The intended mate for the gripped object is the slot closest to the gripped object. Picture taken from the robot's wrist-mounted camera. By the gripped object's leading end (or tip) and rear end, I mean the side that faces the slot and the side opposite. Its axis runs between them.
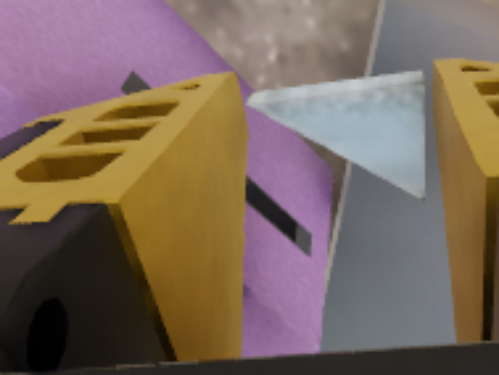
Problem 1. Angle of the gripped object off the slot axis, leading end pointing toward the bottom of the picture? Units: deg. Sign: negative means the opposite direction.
9
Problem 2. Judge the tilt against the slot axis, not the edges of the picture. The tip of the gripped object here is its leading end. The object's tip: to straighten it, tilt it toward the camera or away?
Toward, by 10°.
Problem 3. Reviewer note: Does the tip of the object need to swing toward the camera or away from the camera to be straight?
The tip needs to swing 10° toward the camera.
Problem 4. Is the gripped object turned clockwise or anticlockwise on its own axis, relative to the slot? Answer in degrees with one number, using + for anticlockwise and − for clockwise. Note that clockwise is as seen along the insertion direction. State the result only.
7
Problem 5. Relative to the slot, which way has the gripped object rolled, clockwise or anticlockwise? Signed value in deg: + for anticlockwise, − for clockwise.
7
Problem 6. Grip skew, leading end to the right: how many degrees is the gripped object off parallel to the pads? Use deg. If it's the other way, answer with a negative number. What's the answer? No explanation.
-43
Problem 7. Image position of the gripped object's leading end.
[340, 150]
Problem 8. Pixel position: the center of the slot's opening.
[225, 169]
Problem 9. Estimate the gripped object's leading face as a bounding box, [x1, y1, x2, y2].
[246, 93, 424, 201]
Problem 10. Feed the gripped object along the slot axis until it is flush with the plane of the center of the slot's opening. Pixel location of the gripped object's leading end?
[248, 205]
